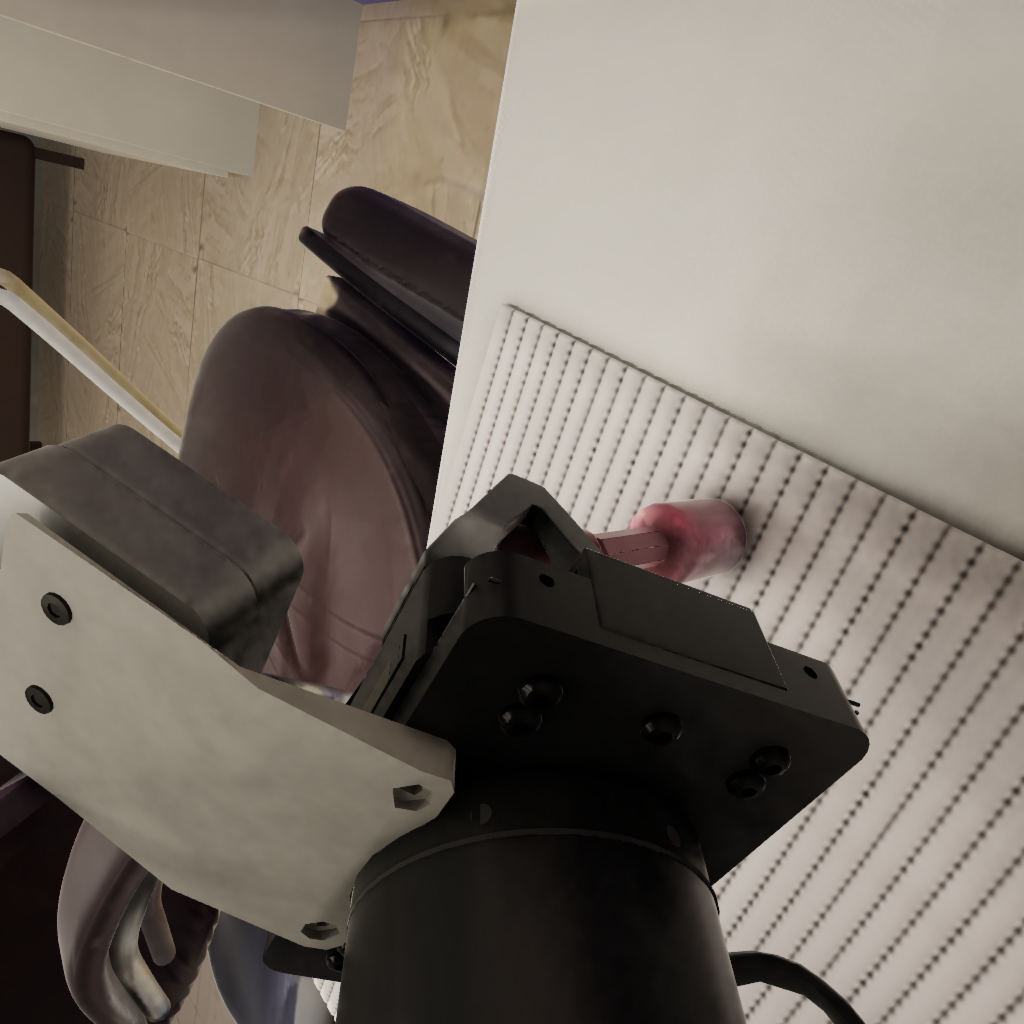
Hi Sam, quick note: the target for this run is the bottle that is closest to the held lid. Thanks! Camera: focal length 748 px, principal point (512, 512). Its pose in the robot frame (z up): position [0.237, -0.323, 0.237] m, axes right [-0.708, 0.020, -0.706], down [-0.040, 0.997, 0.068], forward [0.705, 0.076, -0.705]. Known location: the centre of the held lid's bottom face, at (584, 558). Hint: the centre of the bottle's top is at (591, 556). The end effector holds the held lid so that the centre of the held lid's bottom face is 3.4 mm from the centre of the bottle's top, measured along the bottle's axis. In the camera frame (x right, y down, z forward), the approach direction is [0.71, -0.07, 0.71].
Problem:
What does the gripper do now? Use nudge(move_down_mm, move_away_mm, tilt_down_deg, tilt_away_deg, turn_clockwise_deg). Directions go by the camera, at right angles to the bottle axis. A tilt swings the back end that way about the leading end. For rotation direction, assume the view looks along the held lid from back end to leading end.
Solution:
nudge(-0.1, 0.2, 12, -10, 0)

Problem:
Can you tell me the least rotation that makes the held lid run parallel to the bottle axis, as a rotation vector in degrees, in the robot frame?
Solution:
[-10, -12, 0]

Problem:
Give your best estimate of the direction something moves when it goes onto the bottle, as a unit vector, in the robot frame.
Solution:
[0.00, 0.00, -1.00]

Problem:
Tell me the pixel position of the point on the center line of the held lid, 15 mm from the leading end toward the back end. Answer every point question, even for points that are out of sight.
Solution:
(540, 553)

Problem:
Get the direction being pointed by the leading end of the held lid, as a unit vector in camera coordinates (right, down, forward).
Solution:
[0.83, 0.12, 0.55]

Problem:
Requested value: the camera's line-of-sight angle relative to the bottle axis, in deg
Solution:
40

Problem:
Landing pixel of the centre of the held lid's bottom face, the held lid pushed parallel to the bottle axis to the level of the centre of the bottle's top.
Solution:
(591, 556)

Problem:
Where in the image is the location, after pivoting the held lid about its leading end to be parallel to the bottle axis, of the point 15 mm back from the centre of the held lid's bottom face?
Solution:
(547, 564)
